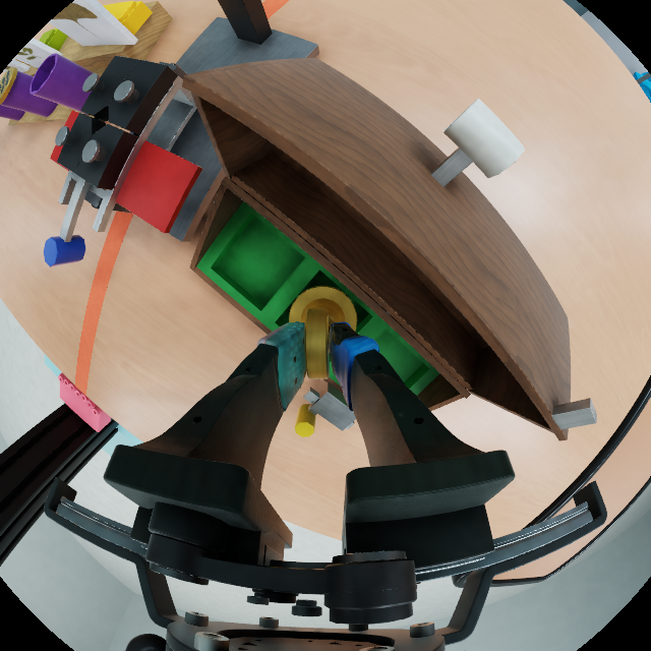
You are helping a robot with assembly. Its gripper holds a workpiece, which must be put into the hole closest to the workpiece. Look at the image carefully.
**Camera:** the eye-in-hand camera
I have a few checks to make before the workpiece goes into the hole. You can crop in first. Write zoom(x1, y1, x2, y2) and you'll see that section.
zoom(210, 240, 430, 460)
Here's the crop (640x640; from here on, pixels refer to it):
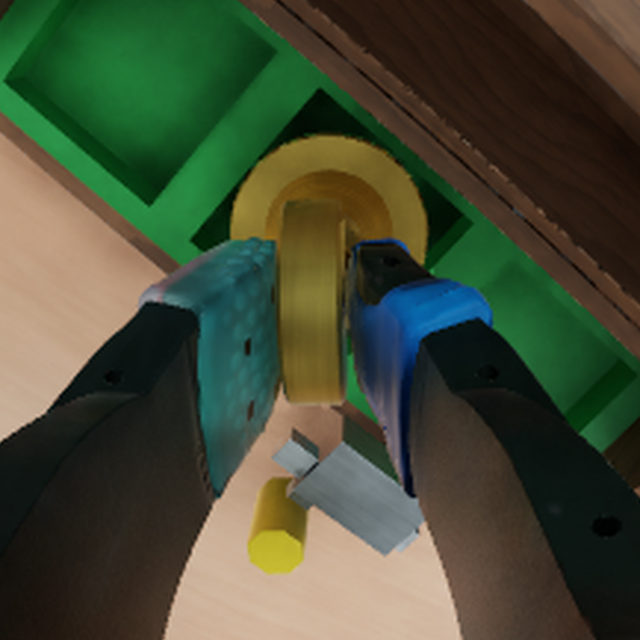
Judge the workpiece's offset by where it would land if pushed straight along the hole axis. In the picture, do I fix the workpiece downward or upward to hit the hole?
Fix it downward in the picture.
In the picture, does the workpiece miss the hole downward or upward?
It misses upward in the picture.
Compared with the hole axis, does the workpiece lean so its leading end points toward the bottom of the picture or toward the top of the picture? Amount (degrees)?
Down, 5°
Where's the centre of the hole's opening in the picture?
(330, 231)
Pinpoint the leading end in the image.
(329, 228)
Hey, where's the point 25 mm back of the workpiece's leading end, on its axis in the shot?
(324, 252)
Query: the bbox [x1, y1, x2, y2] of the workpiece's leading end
[234, 132, 425, 321]
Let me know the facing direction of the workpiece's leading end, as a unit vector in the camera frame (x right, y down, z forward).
[0.03, -0.19, 0.98]
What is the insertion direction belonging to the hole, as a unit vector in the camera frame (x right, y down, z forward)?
[0.03, -0.28, 0.96]
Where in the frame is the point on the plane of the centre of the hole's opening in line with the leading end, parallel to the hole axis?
(330, 226)
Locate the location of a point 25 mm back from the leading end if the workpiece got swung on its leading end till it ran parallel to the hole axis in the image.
(323, 264)
